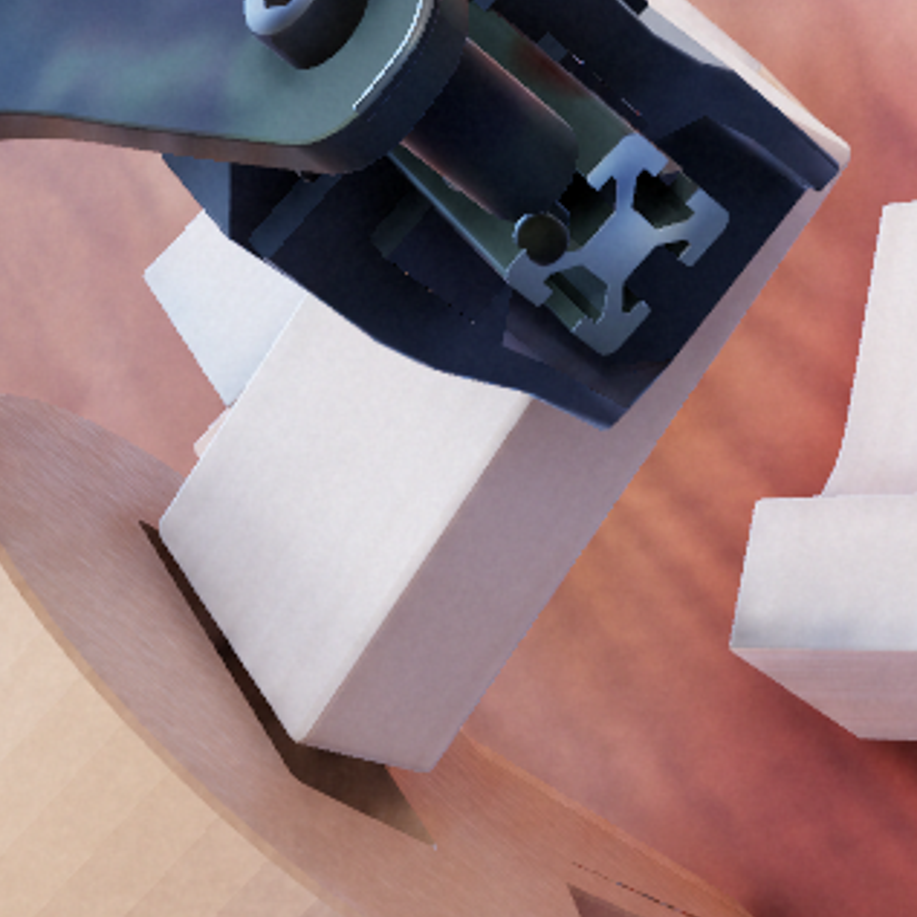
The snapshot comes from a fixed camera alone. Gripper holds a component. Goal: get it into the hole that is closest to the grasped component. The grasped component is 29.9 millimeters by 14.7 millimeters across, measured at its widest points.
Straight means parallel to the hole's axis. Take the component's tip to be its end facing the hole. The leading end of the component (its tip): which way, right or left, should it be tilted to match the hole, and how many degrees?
Left, 8.8°

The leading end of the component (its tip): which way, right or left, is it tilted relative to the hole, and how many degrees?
Right, 8.8°

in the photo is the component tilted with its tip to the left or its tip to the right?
right

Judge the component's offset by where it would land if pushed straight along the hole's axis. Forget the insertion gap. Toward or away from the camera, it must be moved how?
Away from the camera

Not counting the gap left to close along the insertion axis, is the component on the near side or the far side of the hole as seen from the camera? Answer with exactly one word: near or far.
near

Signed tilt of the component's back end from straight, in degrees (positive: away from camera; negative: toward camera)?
-6.9°

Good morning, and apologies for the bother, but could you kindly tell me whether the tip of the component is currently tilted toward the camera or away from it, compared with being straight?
Away

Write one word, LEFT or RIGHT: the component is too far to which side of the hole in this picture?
LEFT

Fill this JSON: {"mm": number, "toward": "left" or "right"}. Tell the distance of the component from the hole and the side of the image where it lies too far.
{"mm": 1.4, "toward": "left"}
